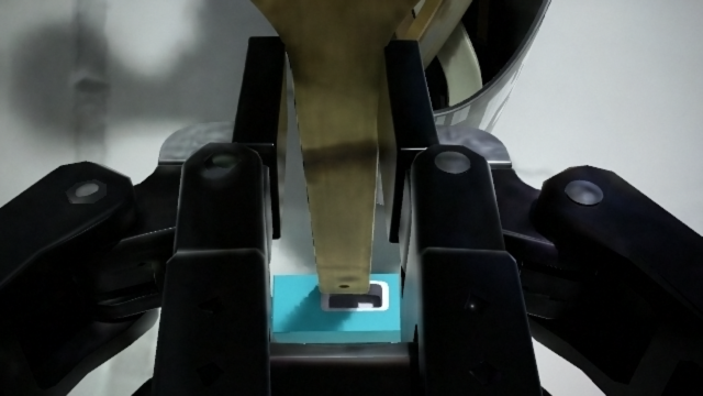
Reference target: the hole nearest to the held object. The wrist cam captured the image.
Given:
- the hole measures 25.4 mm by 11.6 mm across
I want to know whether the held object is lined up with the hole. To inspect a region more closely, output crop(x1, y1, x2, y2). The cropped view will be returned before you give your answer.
crop(270, 210, 400, 340)
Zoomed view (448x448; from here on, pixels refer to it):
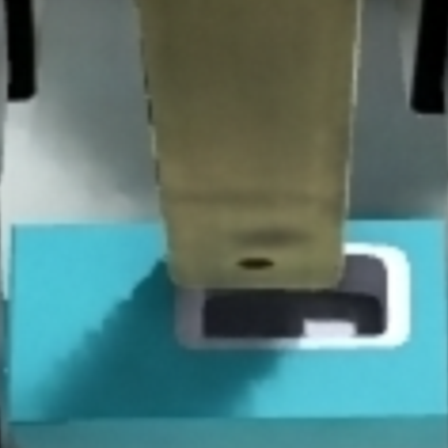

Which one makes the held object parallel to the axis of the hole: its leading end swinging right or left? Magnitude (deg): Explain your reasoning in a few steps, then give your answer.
Leading end at (256, 261)
50 mm back along its center line: (253, 144)
If it were straight, that would be at (248, 151)
The difference has a component of 5.2 px right
At about 8.88 px/mm, that's 5.2 / 8.88 = 0.6 mm
Its top leans asin(0.6 / 50) = 1° that way, so its leading end points left
Final answer: Right, 1°

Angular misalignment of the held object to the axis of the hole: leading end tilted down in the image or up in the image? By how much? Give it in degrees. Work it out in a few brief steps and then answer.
Leading end at (256, 261)
50 mm back along its center line: (253, 144)
If it were straight, that would be at (248, 151)
The difference has a component of 6.4 px up in the image
At about 8.52 px/mm, that's 6.4 / 8.52 = 0.8 mm
Its top leans asin(0.8 / 50) = 1° that way, so its leading end points down in the image
Final answer: Down, 1°

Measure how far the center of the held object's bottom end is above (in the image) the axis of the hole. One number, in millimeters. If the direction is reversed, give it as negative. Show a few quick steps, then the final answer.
Leading end at (256, 261), hole at (291, 294)
Gap along the axis ≈ 2.5 mm
Pushed straight in, it lands at (256, 266)
Its miss has a component of 28.5 px up in the image
Scale that way ≈ 7.4 px/mm
Offset = 28.5 / 7.4 = 3.9 mm
Final answer: 3.9

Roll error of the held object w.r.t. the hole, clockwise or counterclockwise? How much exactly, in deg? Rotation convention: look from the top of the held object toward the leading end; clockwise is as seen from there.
Clockwise, 1°

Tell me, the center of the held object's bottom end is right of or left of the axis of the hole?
Left

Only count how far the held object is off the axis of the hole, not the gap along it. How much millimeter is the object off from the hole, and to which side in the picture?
4.7 mm to the left
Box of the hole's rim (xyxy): [195, 252, 389, 339]
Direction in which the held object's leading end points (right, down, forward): [0.00, 0.38, 0.93]
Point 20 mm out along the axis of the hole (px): (291, 256)
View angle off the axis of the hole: 14°
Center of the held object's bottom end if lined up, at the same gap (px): (291, 290)
